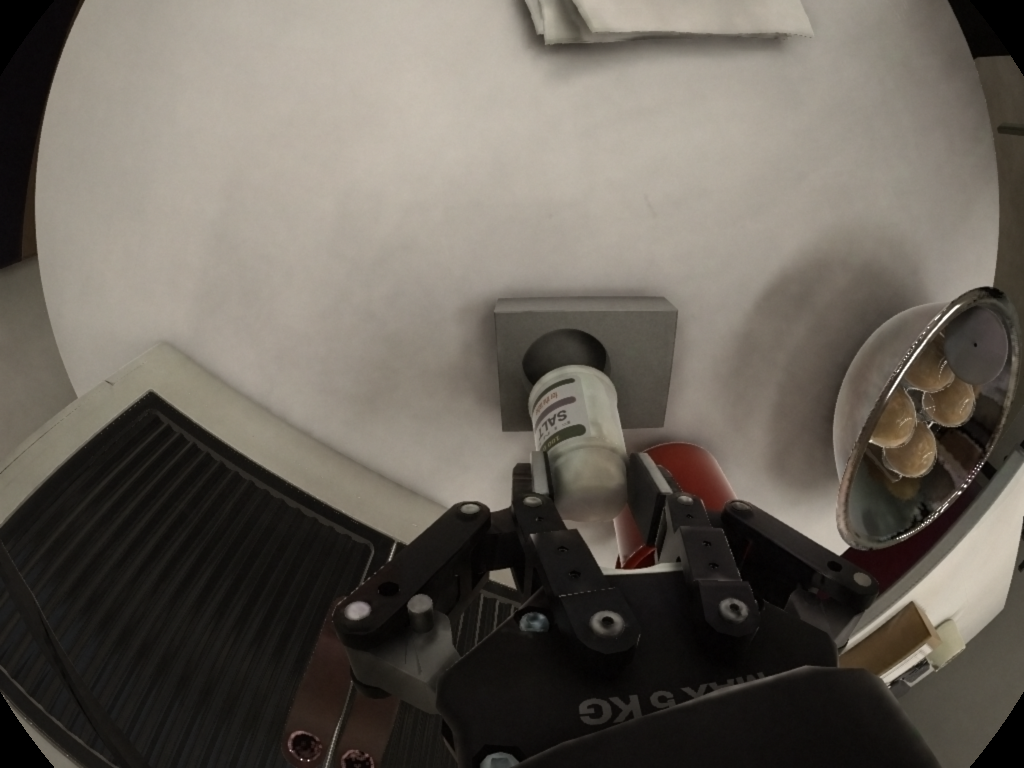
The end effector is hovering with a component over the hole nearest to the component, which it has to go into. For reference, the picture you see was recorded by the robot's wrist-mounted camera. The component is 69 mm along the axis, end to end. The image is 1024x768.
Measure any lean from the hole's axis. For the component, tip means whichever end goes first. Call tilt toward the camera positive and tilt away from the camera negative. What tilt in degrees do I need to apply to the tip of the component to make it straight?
-8.5°

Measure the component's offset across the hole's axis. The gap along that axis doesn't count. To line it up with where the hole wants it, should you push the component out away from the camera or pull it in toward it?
Pull in

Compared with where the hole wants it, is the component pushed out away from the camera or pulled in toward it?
Pushed out
